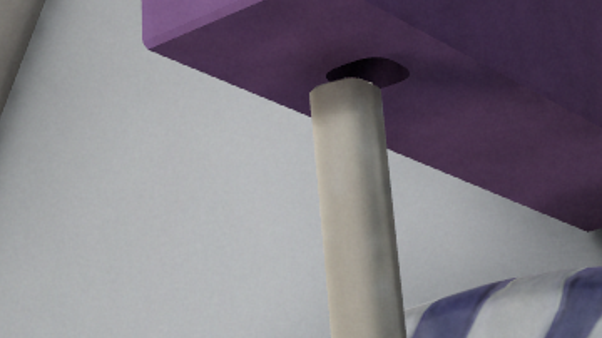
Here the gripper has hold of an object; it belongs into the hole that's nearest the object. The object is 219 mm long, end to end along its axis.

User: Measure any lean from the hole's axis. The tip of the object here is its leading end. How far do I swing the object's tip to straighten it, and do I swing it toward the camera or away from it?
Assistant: 4°, away from the camera

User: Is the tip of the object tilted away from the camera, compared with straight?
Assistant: No

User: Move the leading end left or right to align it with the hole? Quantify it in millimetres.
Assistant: right, 1.9 mm

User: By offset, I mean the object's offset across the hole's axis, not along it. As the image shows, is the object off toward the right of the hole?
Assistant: No

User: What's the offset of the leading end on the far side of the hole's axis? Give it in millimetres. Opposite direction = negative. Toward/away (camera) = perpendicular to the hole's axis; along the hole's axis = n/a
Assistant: -3.3

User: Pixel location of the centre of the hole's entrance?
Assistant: (368, 75)

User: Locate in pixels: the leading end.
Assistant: (344, 88)

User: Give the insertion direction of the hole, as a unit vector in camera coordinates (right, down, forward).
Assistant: [-0.08, -0.93, 0.36]

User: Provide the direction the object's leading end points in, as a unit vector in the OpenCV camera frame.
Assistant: [-0.10, -0.95, 0.30]

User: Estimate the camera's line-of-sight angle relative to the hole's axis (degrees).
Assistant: 66°

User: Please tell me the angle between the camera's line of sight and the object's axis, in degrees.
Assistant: 71°

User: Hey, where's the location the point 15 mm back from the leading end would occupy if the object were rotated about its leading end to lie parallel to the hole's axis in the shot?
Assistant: (359, 272)

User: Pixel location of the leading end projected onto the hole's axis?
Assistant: (370, 102)

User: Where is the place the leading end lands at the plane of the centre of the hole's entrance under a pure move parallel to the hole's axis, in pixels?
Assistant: (342, 60)
